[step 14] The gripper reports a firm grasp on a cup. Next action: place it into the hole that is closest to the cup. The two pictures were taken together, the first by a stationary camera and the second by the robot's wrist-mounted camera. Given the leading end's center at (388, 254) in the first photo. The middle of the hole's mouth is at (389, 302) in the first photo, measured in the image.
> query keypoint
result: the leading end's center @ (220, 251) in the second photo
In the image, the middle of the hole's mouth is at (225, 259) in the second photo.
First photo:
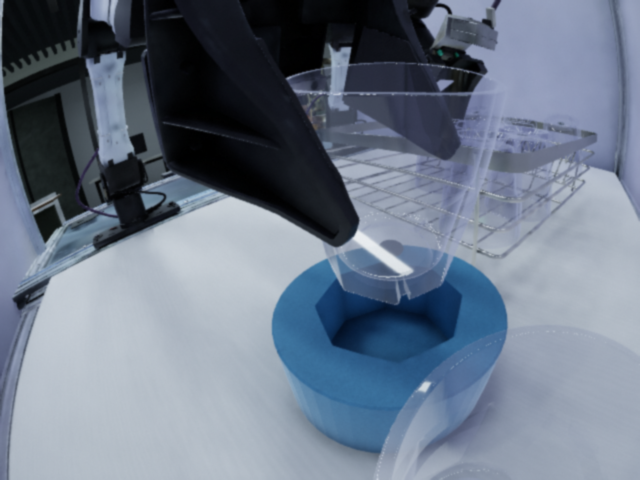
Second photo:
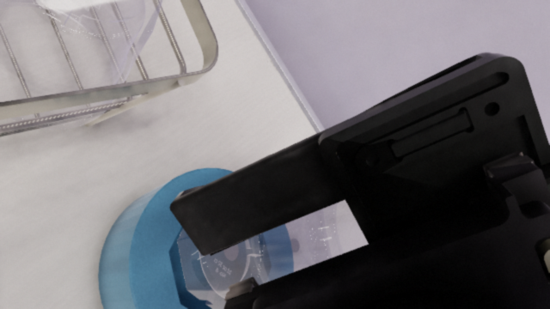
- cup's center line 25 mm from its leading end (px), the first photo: (390, 215)
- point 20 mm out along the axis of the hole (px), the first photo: (389, 270)
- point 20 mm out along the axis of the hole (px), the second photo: (243, 256)
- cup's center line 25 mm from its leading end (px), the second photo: (254, 245)
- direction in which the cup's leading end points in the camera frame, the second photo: [-0.81, 0.26, 0.52]
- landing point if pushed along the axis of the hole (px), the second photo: (203, 254)
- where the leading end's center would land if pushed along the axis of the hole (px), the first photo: (389, 283)
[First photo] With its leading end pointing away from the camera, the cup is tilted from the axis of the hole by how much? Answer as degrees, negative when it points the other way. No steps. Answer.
13
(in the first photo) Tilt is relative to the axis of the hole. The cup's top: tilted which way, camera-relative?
Toward the camera.
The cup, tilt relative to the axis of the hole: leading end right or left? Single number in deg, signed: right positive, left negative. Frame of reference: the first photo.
-3
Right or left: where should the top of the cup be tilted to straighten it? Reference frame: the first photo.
left
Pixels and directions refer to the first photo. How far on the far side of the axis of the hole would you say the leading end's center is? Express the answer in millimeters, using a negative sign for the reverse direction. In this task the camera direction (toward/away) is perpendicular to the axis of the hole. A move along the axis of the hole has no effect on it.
16.1
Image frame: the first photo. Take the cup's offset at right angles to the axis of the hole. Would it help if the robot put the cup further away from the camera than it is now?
No
